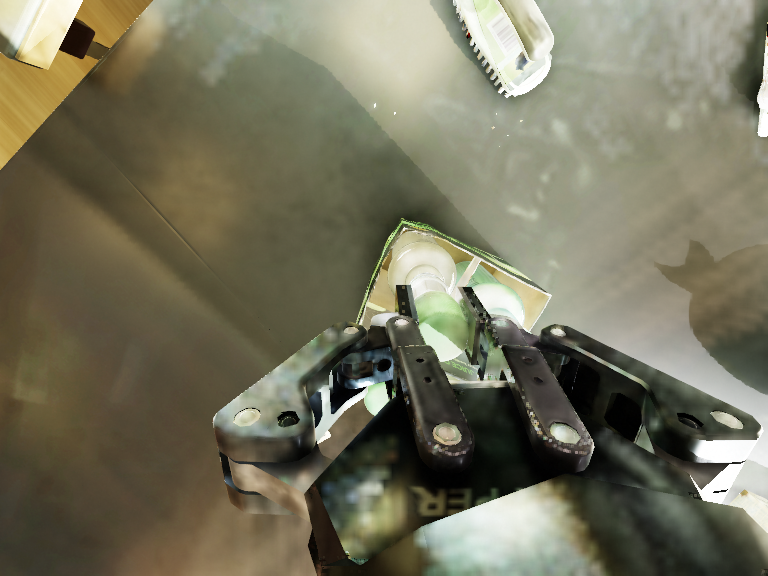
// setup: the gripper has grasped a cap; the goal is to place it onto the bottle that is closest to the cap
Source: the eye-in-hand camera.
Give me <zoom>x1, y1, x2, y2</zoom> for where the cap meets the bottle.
<zoom>400, 250, 500, 350</zoom>
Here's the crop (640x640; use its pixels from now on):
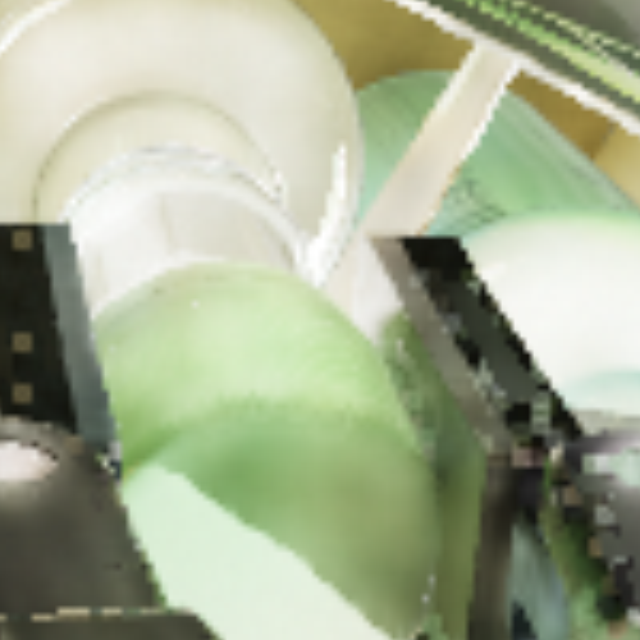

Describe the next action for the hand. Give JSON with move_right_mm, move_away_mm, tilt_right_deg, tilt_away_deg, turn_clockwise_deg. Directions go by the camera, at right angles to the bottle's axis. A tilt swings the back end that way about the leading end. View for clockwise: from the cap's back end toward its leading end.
{"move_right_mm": -0.2, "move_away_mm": 1.5, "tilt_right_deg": -1, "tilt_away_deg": -7, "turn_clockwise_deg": 0}
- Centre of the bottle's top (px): [201, 370]
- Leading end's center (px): [215, 409]
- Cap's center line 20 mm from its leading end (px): [258, 545]
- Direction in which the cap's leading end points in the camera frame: [-0.02, -0.39, 0.92]
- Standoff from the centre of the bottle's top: 13.1 mm
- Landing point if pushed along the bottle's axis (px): [198, 352]
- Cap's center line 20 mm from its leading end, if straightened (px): [246, 513]
